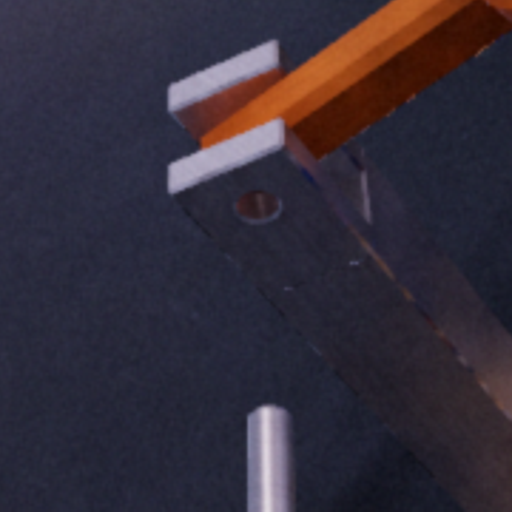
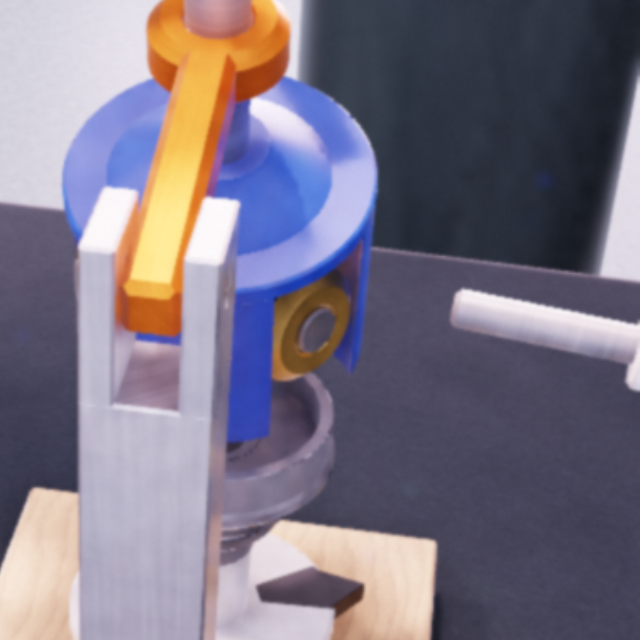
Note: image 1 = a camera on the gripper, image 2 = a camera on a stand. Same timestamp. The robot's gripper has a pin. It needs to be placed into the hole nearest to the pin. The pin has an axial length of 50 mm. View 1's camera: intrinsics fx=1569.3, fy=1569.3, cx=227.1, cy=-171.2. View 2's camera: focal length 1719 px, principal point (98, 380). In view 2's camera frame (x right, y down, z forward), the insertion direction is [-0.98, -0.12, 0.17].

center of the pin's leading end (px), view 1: (270, 412)
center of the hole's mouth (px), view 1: (257, 206)
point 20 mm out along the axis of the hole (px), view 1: (262, 319)
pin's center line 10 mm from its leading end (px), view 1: (271, 486)
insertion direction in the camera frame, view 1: [-0.02, -0.60, 0.80]
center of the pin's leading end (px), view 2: (452, 306)
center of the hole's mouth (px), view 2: (227, 285)
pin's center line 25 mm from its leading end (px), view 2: (616, 341)
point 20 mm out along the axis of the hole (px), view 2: (354, 299)
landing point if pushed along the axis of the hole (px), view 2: (228, 281)
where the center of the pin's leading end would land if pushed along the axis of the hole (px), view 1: (260, 203)
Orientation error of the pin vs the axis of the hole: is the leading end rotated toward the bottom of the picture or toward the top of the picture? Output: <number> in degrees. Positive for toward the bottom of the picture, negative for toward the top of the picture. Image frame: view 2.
-5
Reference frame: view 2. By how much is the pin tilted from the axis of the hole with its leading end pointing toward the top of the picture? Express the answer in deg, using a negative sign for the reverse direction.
5
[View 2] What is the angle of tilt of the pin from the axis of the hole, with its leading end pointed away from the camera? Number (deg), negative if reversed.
1
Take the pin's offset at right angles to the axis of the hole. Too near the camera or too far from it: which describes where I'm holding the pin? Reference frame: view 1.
Too near the camera.
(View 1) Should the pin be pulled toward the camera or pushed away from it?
pushed
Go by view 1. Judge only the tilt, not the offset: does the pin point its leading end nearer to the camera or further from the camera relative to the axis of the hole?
nearer
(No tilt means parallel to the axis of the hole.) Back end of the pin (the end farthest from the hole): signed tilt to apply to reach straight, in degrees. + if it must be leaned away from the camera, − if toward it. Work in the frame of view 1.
-5°
